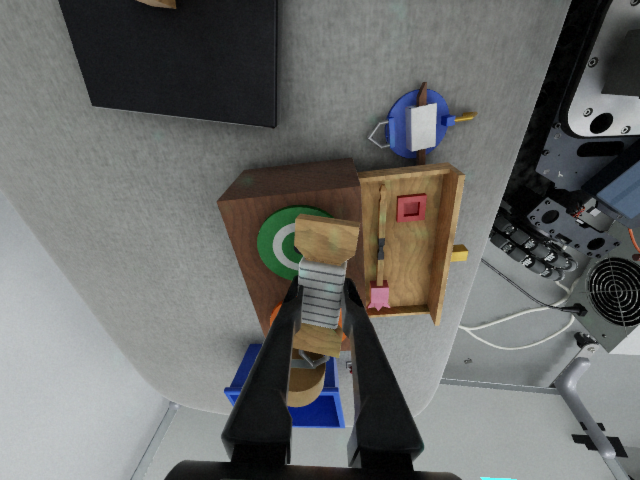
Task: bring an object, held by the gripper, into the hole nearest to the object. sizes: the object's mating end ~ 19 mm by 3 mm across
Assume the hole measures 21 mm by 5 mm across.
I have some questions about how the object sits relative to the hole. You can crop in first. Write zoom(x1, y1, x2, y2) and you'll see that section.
zoom(250, 260, 400, 410)
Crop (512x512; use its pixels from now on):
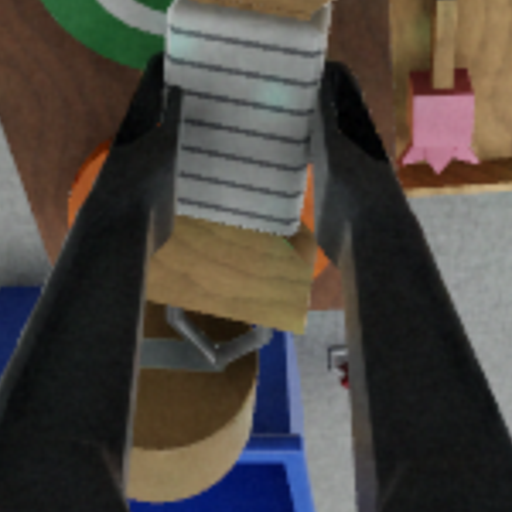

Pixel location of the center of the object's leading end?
(214, 364)

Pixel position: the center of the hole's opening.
(163, 353)

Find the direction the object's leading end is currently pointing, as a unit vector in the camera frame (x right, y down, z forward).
[-0.09, 0.92, 0.39]

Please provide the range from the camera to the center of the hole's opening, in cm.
18.3 cm

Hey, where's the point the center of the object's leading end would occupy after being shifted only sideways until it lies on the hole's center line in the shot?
(163, 349)

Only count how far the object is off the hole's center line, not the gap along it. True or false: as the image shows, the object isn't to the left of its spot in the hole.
True

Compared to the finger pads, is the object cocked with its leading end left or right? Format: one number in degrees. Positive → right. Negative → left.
0

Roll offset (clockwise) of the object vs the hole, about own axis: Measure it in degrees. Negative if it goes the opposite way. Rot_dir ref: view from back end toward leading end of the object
+10

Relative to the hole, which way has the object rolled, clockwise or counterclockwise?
Clockwise

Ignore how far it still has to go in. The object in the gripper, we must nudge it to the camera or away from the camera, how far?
Away from the camera, 2.7 mm.

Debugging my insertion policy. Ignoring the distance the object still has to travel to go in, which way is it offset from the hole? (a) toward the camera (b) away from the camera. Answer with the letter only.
a

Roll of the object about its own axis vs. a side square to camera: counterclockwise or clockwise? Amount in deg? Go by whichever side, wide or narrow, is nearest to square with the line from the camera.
8° clockwise

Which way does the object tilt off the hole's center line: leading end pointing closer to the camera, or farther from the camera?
Closer

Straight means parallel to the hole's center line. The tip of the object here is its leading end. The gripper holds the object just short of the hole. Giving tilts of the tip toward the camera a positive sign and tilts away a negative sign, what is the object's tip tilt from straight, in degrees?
+10°

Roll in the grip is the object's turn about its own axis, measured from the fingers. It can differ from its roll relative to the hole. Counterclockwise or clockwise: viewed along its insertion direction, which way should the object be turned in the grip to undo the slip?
It should be turned counterclockwise in the grip.

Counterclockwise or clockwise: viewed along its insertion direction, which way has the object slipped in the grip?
It has slipped clockwise in the grip.

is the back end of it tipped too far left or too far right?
right

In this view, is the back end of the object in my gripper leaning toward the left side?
No
